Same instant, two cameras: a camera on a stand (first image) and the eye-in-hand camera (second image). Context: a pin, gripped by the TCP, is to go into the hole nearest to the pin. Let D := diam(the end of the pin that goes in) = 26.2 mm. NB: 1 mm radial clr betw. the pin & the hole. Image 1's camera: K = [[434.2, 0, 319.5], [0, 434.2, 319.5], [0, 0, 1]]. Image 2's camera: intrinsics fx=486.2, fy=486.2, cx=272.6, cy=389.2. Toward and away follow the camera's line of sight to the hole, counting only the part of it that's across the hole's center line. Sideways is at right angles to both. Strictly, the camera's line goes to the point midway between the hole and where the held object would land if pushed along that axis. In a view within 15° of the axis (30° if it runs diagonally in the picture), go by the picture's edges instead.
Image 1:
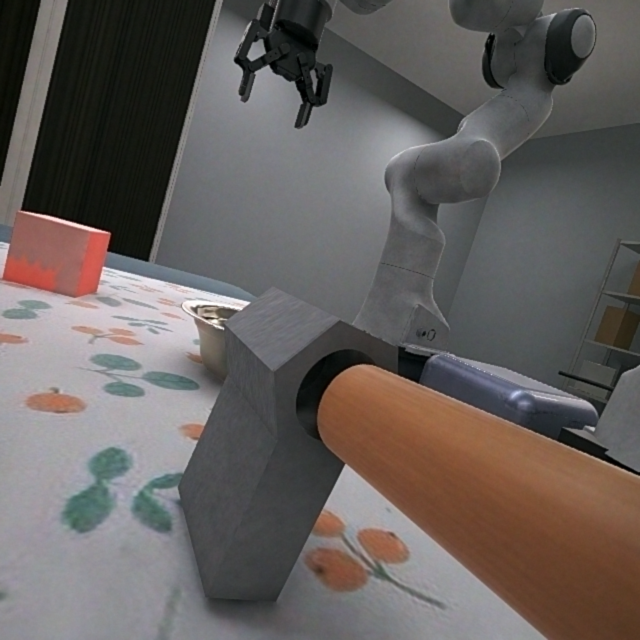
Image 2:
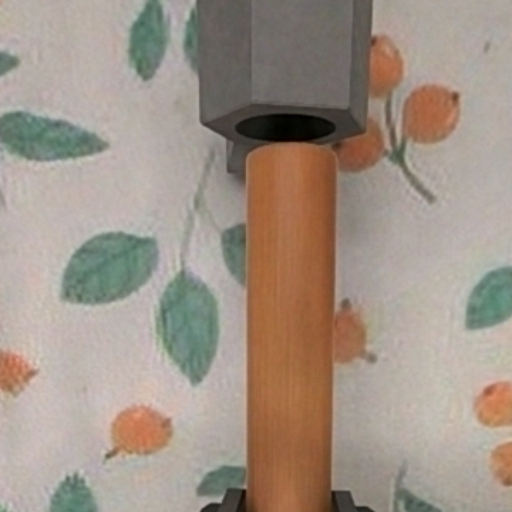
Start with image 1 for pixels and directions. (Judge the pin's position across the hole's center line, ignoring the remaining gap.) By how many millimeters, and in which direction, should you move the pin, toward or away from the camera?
2 mm toward the camera
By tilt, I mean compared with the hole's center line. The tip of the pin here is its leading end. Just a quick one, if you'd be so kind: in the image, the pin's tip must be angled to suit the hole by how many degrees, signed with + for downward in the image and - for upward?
-4.2°
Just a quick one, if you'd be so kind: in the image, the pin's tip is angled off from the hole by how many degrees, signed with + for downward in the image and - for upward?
+4.2°
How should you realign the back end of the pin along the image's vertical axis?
Tilt it down
